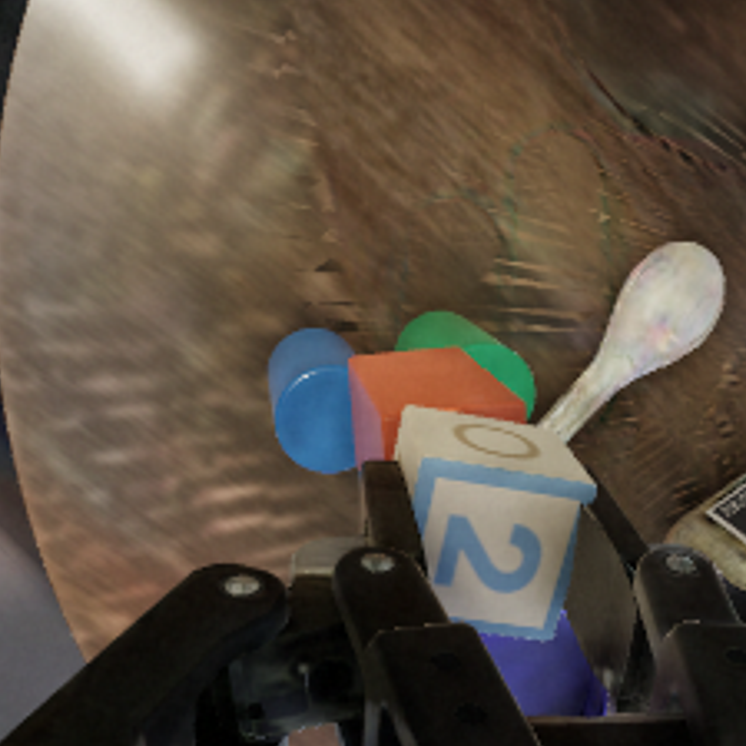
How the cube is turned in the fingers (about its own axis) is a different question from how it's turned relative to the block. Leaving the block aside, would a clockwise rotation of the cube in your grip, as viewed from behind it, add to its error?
Yes

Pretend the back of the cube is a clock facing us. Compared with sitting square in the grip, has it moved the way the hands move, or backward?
It has moved the way the hands move, 8.2°.

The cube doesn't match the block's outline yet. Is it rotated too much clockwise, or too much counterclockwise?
It's rotated too much clockwise.

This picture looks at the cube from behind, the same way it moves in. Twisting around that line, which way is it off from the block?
Clockwise.

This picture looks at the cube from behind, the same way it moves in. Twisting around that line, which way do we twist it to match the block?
Counterclockwise.

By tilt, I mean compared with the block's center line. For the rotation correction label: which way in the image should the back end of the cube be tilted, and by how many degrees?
Right, 4.3°

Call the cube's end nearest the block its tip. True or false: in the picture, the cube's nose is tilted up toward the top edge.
True

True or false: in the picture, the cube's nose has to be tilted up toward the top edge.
False
